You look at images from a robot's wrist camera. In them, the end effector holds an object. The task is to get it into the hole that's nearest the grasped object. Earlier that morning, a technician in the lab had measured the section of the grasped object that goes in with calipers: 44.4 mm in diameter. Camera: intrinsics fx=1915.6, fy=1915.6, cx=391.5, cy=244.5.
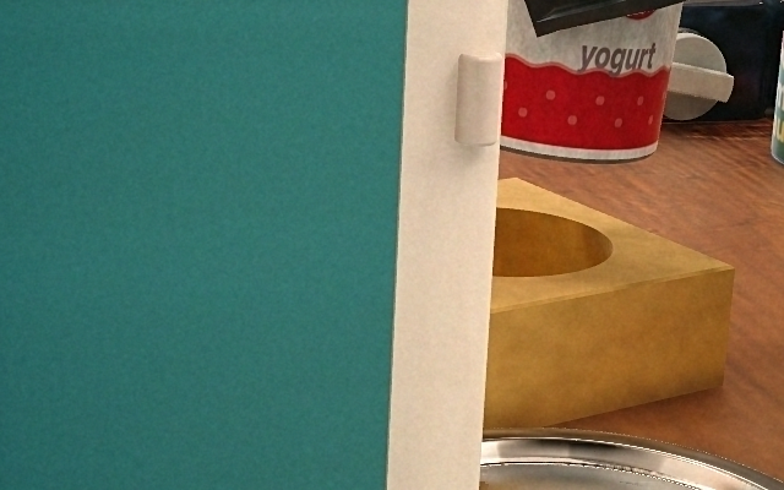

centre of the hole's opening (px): [496, 239]
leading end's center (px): [550, 135]
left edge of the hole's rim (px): [380, 232]
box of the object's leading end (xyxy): [445, 108, 655, 165]
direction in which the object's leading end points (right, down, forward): [-0.13, 0.95, 0.29]
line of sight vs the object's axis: 77°
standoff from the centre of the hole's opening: 24.0 mm
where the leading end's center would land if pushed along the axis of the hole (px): [542, 245]
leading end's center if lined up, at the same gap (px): [503, 130]
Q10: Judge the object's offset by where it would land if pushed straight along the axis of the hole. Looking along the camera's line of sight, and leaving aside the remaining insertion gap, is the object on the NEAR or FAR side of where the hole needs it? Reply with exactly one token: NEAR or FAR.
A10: NEAR
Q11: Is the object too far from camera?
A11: No
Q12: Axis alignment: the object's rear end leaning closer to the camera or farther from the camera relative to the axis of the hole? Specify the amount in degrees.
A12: farther, 1°
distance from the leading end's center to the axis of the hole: 10.1 mm
